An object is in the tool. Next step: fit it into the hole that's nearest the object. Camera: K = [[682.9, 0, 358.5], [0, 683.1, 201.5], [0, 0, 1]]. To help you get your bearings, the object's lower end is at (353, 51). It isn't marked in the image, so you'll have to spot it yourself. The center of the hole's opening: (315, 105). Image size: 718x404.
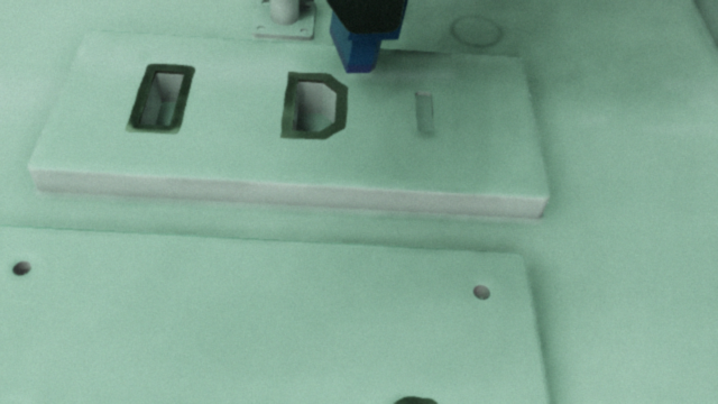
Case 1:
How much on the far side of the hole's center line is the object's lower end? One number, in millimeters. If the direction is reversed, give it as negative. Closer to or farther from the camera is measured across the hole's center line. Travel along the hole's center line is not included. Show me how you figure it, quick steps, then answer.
Bottom at (353, 51), hole at (315, 105)
Gap along the axis ≈ 12.2 mm
Pushed straight in, it lands at (350, 90)
Its miss has a component of 16.8 px away from the camera
Scale that way ≈ 2.73 px/mm
Offset = 16.8 / 2.73 = 6.2 mm
Answer: 6.2
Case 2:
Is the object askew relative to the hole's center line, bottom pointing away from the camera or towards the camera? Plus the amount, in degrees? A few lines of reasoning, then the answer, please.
If it were straight, the object would be seen about 52° from end-on
It's seen about 56° from end-on
Its top leans 56 - 52 = 4° away from the camera, so its bottom points towards the camera
Answer: 4 deg towards
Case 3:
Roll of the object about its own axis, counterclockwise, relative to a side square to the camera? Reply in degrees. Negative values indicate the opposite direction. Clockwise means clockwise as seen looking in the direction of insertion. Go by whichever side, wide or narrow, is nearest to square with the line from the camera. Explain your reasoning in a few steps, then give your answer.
Across its bottom, its midline runs from (337, 51) to (368, 51)
Square to the camera, that would run from (337, 48) to (368, 54)
So it's rolled about 22° counterclockwise
Answer: 22
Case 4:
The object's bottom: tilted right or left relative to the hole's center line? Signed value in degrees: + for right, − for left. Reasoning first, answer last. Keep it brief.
Bottom at (353, 51)
10 mm back along its center line: (360, 14)
If it were straight, that would be at (355, 16)
The difference has a component of 4.6 px right
At about 4.41 px/mm, that's 4.6 / 4.41 = 1.0 mm
Its top leans asin(1.0 / 10) = 6° that way, so its bottom points left
Answer: -6
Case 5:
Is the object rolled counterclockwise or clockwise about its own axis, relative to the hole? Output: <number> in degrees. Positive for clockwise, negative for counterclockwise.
-18
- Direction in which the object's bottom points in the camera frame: [-0.17, 0.68, 0.72]
